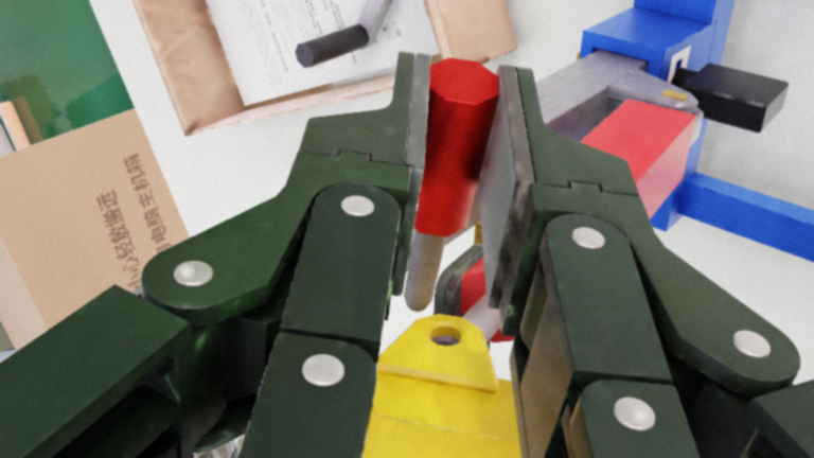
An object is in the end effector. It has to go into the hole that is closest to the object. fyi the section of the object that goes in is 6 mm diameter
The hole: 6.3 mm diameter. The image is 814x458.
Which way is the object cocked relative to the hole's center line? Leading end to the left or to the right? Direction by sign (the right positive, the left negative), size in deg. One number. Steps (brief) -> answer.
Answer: Leading end at (416, 303)
50 mm back along its center line: (456, 109)
If it were straight, that would be at (428, 72)
The difference has a component of 30.2 px to the right
At about 5.85 px/mm, that's 30.2 / 5.85 = 5.2 mm
Its back end leans asin(5.2 / 50) = 6° that way, so its leading end points to the left
Final answer: -6

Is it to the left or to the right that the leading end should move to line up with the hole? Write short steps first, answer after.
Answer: Leading end at (416, 303), hole at (445, 334)
Gap along the axis ≈ 2.4 mm
Pushed straight in, it lands at (416, 312)
Its miss has a component of 31.0 px to the left
Scale that way ≈ 4.89 px/mm
Offset = 31.0 / 4.89 = 6.3 mm
Final answer: right

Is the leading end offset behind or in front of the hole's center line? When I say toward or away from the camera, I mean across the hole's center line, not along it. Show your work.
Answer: Leading end at (416, 303), hole at (445, 334)
Gap along the axis ≈ 2.4 mm
Pushed straight in, it lands at (416, 312)
Its miss has a component of 19.0 px away from the viewer
Scale that way ≈ 2.93 px/mm
Offset = 19.0 / 2.93 = 6.5 mm
Final answer: behind

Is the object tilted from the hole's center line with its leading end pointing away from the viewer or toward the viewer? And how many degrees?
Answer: away, 14°

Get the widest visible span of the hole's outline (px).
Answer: 32 px

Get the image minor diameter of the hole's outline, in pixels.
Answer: 20 px

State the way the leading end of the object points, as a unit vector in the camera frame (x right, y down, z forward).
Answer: [-0.12, 0.70, 0.70]

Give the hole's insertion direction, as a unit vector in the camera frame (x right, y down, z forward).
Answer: [-0.04, 0.86, 0.50]

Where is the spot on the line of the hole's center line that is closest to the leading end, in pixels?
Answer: (446, 324)
